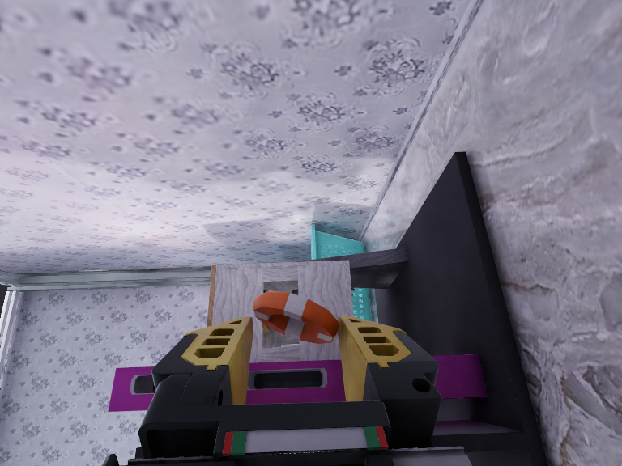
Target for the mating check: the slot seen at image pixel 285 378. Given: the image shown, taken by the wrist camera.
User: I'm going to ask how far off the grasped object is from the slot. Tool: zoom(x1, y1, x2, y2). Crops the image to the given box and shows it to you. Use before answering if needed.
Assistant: zoom(220, 240, 410, 430)
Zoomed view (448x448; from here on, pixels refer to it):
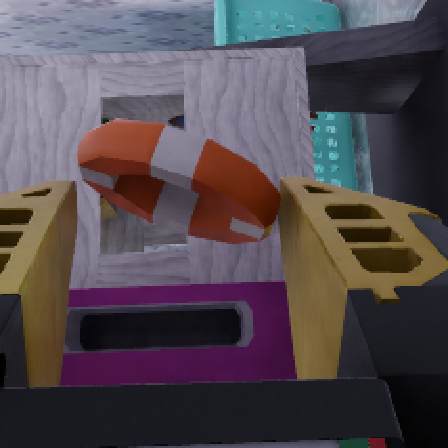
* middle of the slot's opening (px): (153, 326)
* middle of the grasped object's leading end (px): (176, 213)
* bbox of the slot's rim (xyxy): [63, 302, 244, 351]
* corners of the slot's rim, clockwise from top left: (65, 309), (242, 302), (244, 344), (63, 351)
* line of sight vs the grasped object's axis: 16°
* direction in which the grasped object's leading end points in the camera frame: [-0.05, 0.53, 0.85]
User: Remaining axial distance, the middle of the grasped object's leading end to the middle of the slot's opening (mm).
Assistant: Hard to tell when looking along the axis: about 11 to 35 mm. A look from the side would help.
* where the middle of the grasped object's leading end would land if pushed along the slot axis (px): (180, 226)
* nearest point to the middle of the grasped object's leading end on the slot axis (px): (146, 324)
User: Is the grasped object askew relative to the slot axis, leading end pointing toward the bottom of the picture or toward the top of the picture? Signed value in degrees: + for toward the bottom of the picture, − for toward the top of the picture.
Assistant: 7
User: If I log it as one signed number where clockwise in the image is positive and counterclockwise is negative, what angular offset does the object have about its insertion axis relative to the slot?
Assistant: 20°
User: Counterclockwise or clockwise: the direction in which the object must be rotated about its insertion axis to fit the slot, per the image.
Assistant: counterclockwise
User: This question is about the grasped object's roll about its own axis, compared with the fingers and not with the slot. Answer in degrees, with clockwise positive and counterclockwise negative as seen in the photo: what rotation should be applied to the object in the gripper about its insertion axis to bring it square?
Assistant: -20°
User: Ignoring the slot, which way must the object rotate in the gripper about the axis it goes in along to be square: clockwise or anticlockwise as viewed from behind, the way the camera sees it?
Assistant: anticlockwise
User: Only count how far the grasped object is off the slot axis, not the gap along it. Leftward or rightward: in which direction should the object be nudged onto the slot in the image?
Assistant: Leftward
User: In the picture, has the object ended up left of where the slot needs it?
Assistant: No
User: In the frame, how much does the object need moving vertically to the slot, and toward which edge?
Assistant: 25.6 mm, toward the bottom edge
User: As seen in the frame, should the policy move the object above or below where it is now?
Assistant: Below
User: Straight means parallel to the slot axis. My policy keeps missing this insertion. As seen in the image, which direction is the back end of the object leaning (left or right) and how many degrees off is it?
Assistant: Right, 3 degrees
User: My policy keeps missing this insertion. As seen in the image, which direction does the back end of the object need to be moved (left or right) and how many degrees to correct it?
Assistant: Left, 3 degrees
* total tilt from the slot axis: 8°
